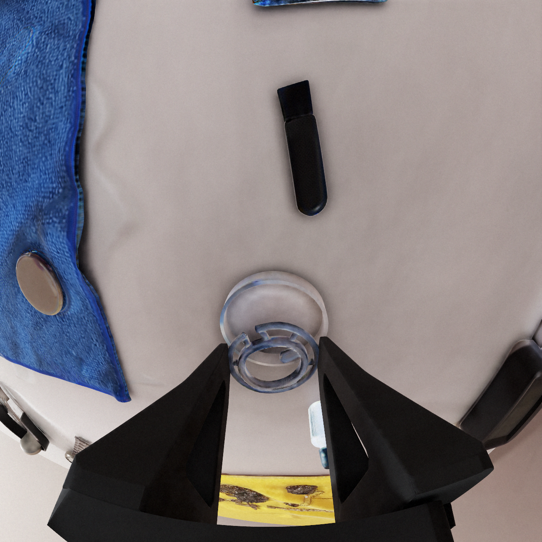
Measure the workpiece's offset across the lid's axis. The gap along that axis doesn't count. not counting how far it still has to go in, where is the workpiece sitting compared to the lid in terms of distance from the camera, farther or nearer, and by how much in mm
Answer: farther, 7.0 mm

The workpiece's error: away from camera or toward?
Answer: Away from the camera.

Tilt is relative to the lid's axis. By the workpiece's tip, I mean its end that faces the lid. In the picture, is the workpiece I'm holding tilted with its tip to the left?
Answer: Yes

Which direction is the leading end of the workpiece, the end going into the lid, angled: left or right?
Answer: left

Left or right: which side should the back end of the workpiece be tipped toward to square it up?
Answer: Left
